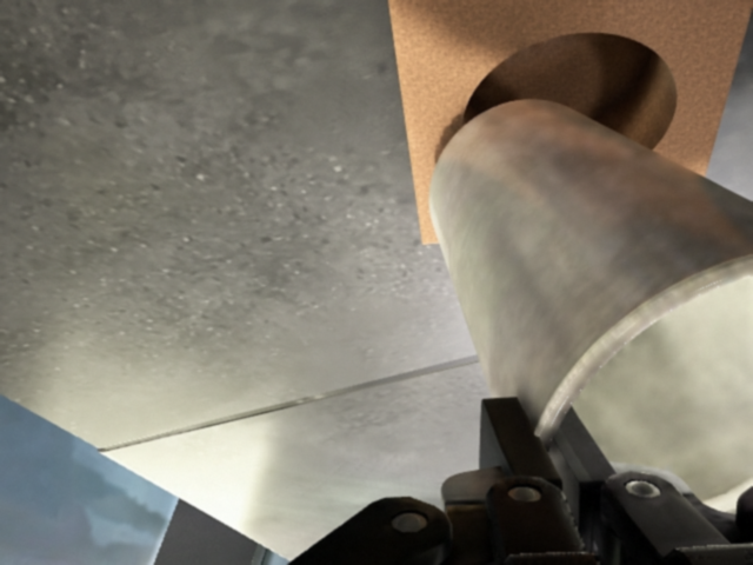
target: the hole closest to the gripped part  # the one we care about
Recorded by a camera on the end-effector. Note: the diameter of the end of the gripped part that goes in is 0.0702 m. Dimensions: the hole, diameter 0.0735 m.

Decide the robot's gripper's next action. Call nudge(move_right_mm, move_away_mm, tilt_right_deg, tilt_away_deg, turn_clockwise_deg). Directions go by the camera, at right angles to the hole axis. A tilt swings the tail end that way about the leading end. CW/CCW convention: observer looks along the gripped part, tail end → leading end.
nudge(21.2, -11.5, -15, 23, 0)

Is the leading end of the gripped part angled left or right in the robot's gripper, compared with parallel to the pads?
Left
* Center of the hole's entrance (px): (567, 121)
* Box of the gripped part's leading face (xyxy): [428, 98, 605, 270]
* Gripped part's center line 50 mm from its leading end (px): (569, 249)
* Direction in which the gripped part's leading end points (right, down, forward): [-0.16, -0.46, 0.87]
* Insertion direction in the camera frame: [-0.02, -0.81, 0.59]
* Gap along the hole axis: 15.8 mm
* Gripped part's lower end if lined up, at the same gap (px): (574, 153)
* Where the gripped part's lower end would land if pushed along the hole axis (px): (512, 156)
